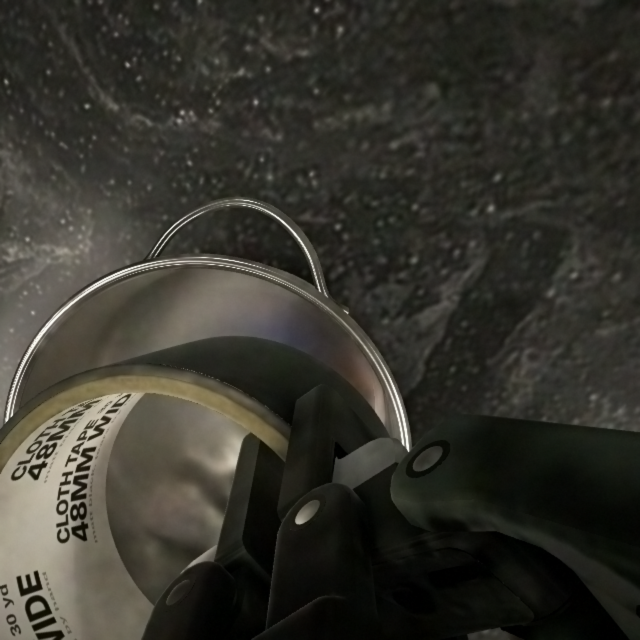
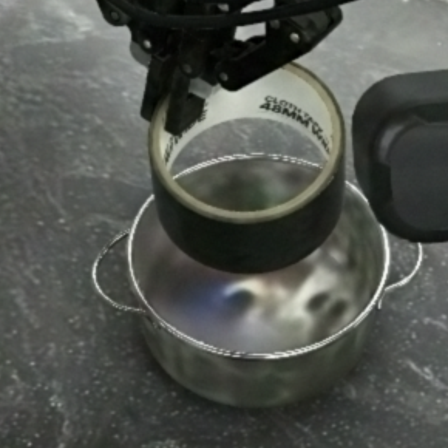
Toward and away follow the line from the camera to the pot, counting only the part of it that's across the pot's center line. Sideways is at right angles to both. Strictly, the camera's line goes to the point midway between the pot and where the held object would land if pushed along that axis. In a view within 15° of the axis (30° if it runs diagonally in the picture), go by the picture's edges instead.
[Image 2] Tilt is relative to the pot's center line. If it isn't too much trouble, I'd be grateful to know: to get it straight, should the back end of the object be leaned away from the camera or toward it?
Away

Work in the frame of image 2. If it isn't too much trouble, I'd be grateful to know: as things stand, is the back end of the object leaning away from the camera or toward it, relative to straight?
Toward

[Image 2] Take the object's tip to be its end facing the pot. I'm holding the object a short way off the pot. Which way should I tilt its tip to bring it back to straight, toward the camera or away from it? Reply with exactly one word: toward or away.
toward

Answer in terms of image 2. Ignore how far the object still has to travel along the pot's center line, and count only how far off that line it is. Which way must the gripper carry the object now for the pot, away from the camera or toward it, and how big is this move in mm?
Toward the camera, 15.0 mm.

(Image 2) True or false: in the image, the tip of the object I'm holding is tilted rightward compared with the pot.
True

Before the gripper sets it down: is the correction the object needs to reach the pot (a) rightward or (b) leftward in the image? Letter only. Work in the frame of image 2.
a

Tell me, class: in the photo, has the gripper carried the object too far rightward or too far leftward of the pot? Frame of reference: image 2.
It has carried it too far leftward.

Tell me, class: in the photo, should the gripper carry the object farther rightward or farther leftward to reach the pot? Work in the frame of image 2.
It should carry it farther rightward.
